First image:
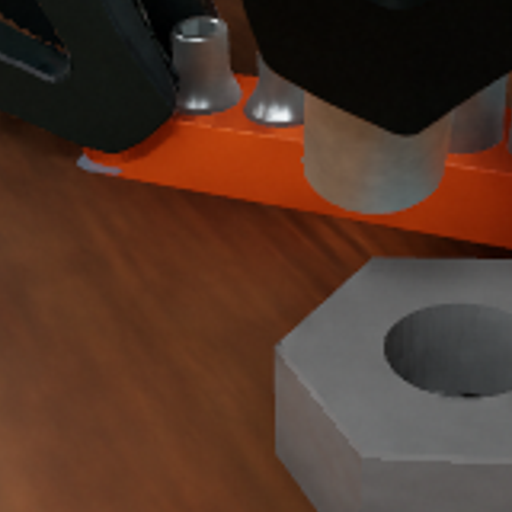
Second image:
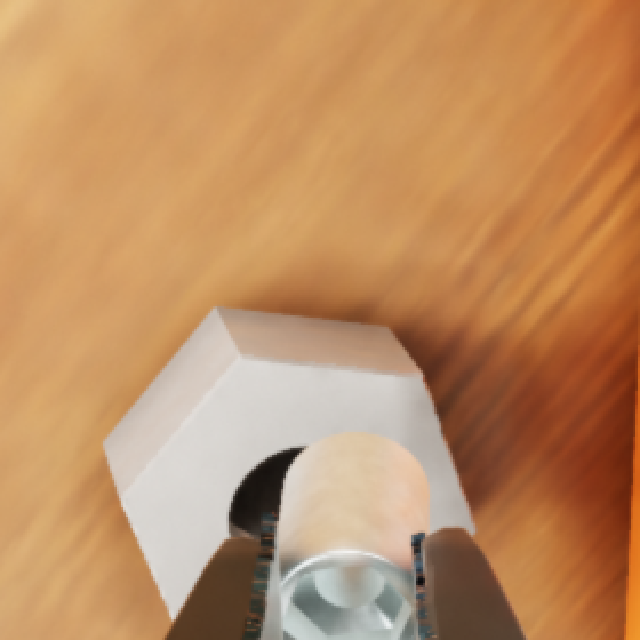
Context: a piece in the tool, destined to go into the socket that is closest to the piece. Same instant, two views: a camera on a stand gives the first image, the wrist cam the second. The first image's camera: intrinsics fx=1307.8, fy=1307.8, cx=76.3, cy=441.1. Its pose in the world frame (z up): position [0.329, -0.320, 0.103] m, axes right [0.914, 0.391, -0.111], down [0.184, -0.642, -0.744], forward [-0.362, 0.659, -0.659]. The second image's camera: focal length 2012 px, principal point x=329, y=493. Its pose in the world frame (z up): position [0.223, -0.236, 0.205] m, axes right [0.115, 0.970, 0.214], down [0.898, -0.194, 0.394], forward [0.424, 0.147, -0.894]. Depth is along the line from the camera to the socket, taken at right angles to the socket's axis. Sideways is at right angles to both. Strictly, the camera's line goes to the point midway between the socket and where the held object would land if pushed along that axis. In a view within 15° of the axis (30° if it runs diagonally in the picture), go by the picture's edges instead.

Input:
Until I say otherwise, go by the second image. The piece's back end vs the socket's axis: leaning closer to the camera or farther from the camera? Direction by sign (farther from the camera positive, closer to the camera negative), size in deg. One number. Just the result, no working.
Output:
1.5

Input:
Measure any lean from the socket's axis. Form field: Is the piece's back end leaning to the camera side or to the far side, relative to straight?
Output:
The back end leans 1.5° to the far side.

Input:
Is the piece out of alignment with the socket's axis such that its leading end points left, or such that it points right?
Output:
right

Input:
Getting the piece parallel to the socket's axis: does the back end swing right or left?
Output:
right

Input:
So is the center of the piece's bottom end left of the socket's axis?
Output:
no

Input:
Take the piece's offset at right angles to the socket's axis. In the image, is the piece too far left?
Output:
No

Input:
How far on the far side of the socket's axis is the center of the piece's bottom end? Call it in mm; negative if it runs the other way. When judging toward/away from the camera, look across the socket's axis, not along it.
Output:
-9.4

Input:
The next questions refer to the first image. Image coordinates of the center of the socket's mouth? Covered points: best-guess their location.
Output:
x=463, y=348

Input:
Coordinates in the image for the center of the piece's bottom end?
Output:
x=372, y=164

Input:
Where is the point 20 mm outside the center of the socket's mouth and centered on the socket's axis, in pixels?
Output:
x=480, y=180

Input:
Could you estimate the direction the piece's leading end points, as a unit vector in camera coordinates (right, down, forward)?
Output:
[0.10, 0.52, 0.85]

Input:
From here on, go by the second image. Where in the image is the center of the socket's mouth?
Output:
x=304, y=517

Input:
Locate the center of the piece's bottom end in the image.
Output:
x=356, y=492

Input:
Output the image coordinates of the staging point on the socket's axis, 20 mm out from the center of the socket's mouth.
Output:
x=346, y=601

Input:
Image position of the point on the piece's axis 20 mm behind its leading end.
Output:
x=350, y=615

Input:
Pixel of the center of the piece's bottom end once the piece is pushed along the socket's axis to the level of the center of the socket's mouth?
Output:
x=314, y=419

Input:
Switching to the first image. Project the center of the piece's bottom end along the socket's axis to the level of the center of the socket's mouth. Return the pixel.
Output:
x=366, y=319

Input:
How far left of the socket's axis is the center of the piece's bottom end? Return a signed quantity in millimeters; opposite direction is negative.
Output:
10.2

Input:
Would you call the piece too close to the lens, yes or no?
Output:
No

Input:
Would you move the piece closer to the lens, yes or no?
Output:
Yes

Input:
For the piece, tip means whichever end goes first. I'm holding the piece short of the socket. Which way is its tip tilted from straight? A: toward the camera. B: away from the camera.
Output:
B

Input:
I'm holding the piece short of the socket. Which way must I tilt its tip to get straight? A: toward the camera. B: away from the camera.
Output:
A
